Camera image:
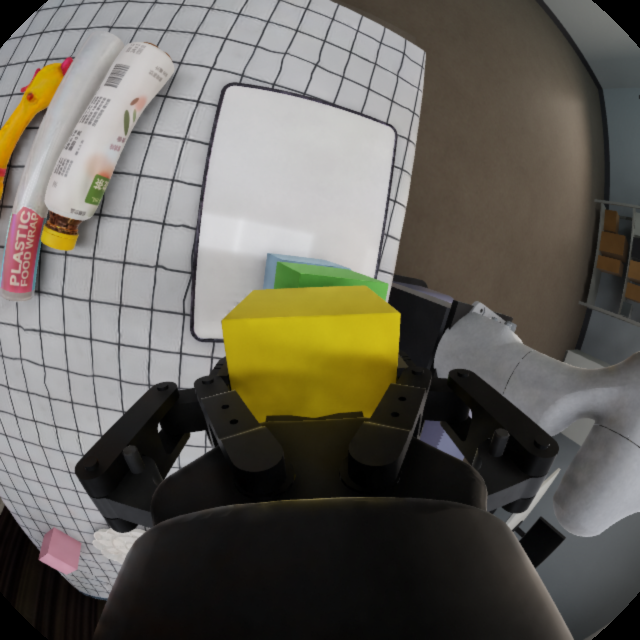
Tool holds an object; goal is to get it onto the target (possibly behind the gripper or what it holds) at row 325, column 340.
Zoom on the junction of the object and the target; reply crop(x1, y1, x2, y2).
crop(180, 190, 500, 510)
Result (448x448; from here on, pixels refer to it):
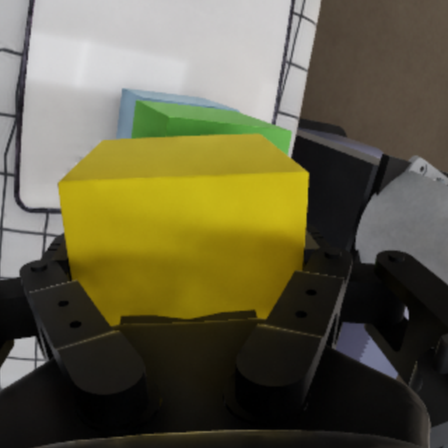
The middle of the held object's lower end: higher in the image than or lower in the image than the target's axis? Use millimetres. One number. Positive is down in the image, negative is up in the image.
1.0
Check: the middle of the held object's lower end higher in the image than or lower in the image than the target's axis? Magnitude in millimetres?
1.0 mm lower
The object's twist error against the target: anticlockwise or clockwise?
The twist error is anticlockwise.
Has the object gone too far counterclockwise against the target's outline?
Yes
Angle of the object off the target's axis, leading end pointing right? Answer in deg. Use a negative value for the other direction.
19
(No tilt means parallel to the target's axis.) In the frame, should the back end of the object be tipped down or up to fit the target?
down
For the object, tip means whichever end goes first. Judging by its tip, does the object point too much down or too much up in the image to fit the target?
down
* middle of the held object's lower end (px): (184, 211)
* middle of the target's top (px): (224, 190)
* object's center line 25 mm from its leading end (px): (185, 232)
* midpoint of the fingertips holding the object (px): (185, 239)
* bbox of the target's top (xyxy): [150, 116, 293, 253]
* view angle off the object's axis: 20°
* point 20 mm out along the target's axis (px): (242, 203)
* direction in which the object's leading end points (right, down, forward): [-0.04, -0.27, 0.96]
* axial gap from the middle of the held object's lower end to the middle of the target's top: 17.3 mm
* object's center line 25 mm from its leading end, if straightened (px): (205, 234)
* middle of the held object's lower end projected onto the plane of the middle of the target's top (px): (172, 199)
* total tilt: 19°
